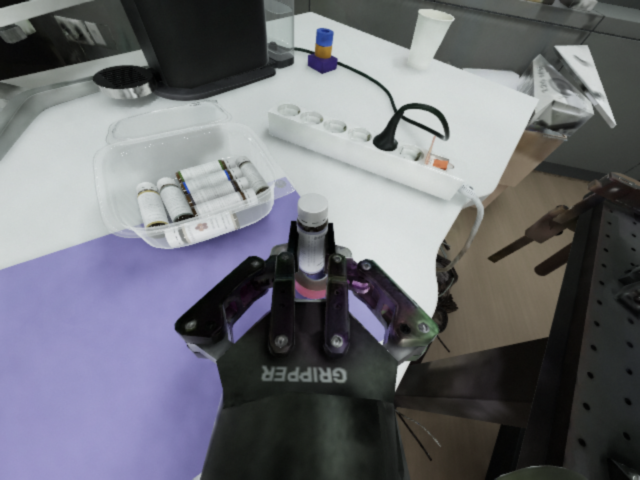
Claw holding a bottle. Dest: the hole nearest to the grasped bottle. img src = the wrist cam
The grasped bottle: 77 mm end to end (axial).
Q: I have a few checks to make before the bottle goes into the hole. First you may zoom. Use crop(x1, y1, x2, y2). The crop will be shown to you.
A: crop(210, 180, 370, 340)
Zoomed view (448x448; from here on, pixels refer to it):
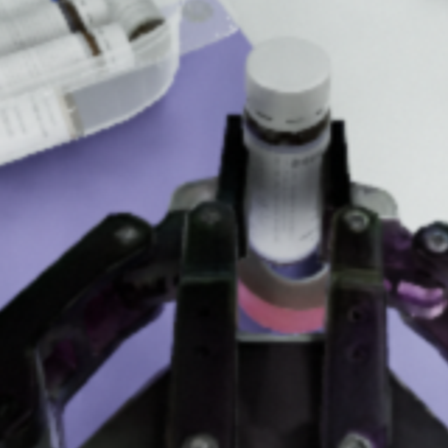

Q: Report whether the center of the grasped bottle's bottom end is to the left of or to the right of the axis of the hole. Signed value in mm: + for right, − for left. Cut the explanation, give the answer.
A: -5.5

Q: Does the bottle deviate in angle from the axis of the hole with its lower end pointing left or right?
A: Right

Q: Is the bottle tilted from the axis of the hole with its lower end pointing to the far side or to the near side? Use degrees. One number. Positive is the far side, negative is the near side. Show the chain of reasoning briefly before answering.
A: Lower end at [283, 238]
50 mm back along its center line: [286, 137]
If it were straight, that would be at [297, 154]
The difference has a component of 16.5 px to the far side
At about 2.98 px/mm, that's 16.5 / 2.98 = 5.5 mm
Its rear end leans asin(5.5 / 50) = 6° that way, so its lower end points to the near side
Final answer: -6

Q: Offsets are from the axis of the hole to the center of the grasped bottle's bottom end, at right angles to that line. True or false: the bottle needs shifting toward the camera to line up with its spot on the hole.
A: False

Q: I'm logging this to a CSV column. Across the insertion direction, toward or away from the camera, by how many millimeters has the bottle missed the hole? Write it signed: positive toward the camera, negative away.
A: 11.8

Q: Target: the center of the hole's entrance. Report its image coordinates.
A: [298, 246]

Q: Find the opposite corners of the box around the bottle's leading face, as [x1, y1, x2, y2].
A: [249, 210, 318, 268]

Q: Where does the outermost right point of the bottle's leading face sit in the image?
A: [318, 243]

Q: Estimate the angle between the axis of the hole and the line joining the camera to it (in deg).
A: 27°

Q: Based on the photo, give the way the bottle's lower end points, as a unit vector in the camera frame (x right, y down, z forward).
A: [-0.04, 0.64, 0.76]

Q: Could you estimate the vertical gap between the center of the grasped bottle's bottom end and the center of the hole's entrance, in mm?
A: 27.0 mm

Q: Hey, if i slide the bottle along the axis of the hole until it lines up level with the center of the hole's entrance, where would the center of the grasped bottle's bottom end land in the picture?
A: [278, 271]
